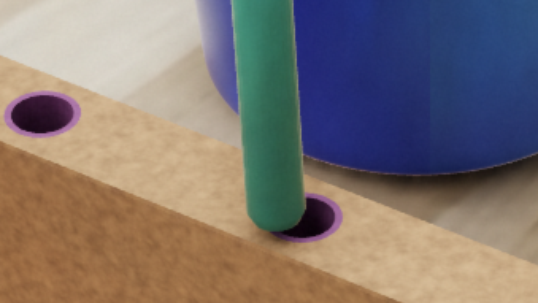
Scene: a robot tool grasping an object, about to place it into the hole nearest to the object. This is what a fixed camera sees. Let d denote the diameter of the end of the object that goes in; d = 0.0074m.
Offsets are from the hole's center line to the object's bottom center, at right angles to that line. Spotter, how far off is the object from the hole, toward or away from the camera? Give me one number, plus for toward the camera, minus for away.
+1.8 mm
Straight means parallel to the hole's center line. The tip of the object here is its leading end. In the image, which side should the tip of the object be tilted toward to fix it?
Left
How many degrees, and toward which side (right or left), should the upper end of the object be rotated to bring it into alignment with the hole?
2° to the right
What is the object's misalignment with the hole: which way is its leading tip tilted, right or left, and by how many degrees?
Right, 2 degrees
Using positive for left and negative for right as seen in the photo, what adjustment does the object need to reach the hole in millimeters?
-3.2 mm
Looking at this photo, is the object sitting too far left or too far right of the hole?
It's sitting too far left.
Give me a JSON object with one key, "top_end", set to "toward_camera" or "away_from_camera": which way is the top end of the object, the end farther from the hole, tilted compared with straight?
{"top_end": "away_from_camera"}
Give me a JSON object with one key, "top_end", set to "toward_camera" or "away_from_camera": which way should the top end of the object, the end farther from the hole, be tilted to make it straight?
{"top_end": "toward_camera"}
